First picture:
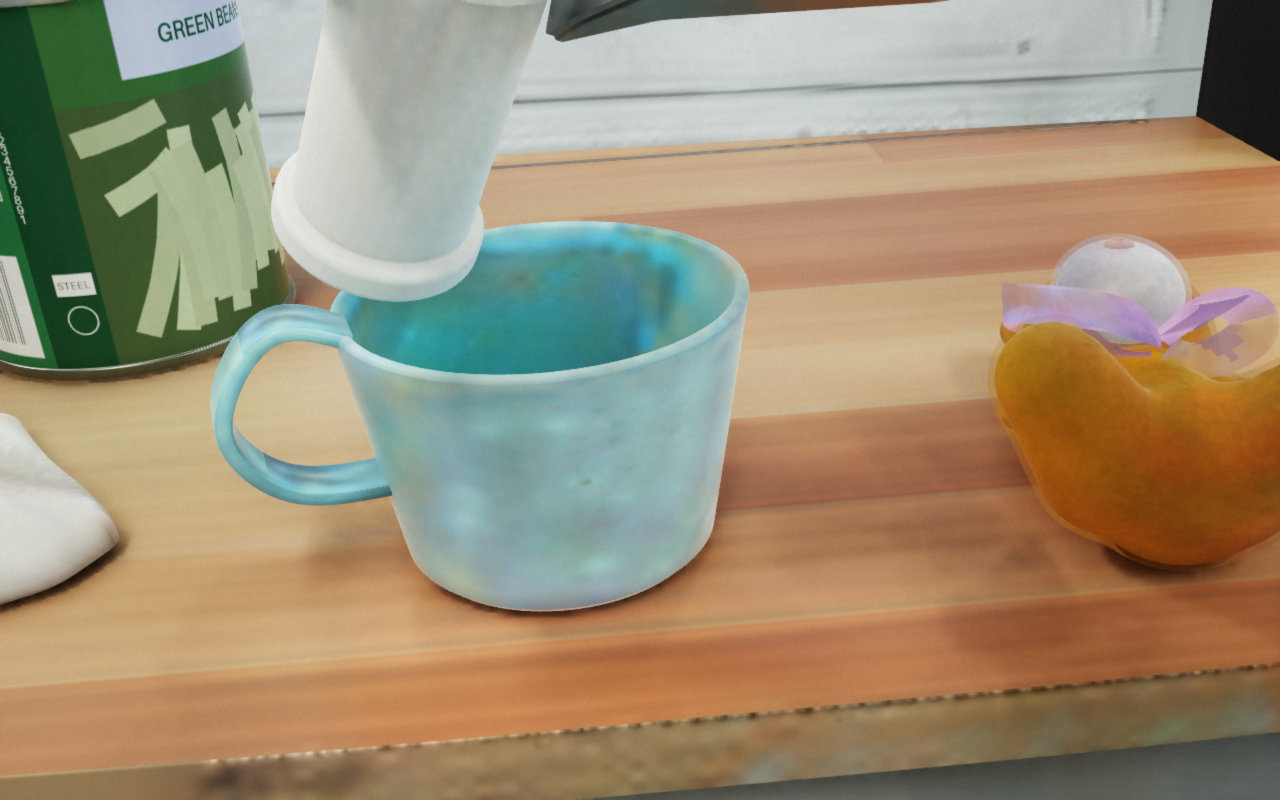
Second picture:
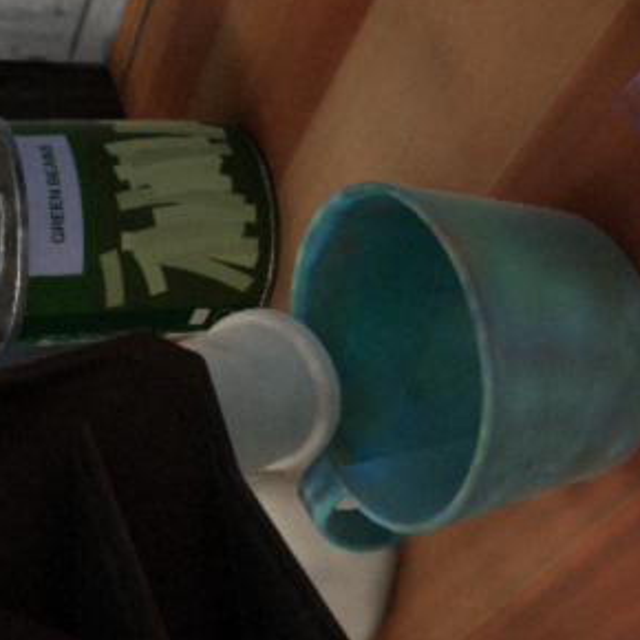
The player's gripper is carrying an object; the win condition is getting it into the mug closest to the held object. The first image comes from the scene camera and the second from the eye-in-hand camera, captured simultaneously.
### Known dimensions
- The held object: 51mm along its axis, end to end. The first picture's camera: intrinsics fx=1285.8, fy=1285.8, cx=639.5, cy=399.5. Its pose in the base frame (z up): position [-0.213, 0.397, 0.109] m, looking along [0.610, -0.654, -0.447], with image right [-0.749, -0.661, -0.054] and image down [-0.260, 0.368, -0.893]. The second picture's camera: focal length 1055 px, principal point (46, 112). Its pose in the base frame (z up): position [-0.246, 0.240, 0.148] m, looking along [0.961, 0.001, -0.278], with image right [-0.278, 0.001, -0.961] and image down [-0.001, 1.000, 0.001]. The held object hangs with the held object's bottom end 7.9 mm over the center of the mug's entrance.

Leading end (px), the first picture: (376, 228)
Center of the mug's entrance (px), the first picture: (539, 288)
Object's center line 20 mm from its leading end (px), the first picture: (405, 119)
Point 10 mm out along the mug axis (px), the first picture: (533, 220)
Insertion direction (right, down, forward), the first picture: [0.05, 0.89, 0.45]
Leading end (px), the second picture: (270, 385)
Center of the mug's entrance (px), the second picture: (372, 352)
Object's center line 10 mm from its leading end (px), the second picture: (242, 396)
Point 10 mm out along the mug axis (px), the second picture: (321, 355)
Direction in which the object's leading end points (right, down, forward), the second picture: [0.68, -0.01, 0.74]
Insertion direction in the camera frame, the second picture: [0.96, 0.00, 0.28]
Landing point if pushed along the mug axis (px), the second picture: (308, 382)
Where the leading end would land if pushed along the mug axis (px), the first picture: (384, 280)
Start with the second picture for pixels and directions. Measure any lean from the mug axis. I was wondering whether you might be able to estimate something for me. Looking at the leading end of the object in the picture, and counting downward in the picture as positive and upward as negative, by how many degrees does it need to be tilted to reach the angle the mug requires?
+9°
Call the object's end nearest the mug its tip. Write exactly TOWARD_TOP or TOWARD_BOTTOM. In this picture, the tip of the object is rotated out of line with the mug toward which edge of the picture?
TOWARD_TOP
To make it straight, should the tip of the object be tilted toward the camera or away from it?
The tip should be tilted 30° toward the camera.
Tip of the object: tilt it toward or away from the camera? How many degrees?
Toward, 30°
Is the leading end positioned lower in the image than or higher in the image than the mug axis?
Lower
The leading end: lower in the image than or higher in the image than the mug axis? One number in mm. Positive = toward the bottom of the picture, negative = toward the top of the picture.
4.5
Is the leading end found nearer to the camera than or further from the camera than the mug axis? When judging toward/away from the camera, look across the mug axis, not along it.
Further
